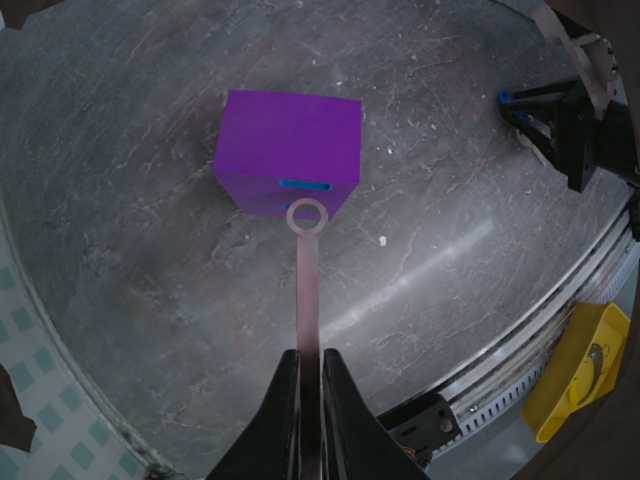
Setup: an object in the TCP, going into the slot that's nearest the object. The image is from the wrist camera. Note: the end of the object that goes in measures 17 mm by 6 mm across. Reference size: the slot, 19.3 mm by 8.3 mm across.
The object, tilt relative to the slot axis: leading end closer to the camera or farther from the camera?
Farther
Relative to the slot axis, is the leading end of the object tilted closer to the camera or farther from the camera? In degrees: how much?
Farther, 11°
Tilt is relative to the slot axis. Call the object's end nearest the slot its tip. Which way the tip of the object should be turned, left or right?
It should be turned to the right.
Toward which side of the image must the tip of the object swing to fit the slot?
Right
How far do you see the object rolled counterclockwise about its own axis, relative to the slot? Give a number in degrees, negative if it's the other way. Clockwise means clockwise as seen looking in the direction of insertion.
4
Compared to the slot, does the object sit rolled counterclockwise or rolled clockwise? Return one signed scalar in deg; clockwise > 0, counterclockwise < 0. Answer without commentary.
-4
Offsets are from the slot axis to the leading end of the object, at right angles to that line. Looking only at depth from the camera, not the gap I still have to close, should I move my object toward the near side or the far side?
Toward the near side.
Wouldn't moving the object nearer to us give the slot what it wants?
Yes
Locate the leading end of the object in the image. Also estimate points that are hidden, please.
(306, 200)
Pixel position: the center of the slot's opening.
(305, 185)
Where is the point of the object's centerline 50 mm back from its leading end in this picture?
(308, 324)
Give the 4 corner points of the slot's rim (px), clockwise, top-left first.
(282, 180), (330, 184), (328, 190), (282, 186)
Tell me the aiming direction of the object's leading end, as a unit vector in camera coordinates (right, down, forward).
[-0.02, -0.95, 0.30]
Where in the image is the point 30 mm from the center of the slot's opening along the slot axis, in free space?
(299, 259)
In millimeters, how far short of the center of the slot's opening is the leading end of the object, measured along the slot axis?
5.4 mm
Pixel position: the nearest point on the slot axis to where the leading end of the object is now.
(304, 197)
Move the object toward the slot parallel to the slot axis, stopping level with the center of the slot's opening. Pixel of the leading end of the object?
(307, 187)
